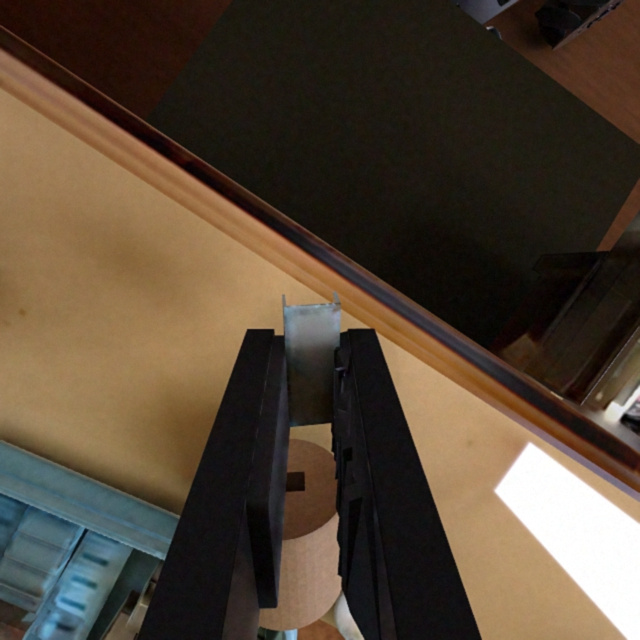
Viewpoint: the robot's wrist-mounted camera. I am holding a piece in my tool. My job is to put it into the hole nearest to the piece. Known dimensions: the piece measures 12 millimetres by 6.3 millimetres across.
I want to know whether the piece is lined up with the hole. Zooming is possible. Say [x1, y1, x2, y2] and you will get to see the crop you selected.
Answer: [70, 170, 440, 540]
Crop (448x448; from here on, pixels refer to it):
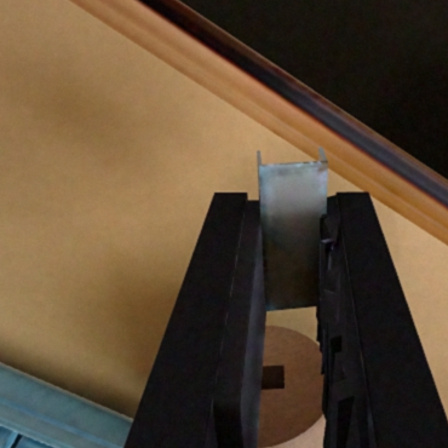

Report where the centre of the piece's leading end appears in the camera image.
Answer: (292, 298)

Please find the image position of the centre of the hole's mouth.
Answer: (257, 377)

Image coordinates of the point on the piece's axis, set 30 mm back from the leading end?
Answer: (291, 171)

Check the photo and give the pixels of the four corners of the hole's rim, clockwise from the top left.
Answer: (230, 368), (283, 365), (284, 388), (228, 391)

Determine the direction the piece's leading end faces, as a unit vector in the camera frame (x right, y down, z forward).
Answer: [0.00, 0.88, 0.48]

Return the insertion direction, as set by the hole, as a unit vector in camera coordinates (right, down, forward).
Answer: [0.01, 0.91, 0.41]

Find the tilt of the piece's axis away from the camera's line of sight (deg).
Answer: 48 degrees

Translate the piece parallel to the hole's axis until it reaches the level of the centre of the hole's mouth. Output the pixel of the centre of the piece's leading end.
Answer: (294, 384)

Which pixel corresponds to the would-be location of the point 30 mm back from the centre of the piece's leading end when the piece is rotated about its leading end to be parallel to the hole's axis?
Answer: (290, 166)

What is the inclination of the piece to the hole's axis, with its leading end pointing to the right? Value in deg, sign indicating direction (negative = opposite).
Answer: 0

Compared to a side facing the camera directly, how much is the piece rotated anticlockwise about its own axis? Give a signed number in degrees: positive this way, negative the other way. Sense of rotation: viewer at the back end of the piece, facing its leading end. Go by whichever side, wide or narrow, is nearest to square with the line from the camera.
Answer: 7

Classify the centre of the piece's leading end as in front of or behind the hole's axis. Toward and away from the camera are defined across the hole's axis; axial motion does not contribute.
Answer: in front

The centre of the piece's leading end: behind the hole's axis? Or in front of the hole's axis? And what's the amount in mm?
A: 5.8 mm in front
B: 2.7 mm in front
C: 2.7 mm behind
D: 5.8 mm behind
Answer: B

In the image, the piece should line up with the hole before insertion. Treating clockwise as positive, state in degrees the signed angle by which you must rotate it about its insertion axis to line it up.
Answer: +4°

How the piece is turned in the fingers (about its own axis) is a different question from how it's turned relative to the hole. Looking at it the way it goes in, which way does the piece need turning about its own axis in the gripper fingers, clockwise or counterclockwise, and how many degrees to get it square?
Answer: 7° clockwise

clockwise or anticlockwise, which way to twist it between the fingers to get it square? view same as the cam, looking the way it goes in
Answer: clockwise

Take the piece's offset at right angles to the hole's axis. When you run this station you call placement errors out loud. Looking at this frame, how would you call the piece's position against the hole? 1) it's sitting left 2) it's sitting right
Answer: 2

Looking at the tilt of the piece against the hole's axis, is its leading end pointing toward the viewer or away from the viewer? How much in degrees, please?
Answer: away, 4 degrees

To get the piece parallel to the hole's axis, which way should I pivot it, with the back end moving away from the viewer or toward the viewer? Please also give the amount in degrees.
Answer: away, 4 degrees
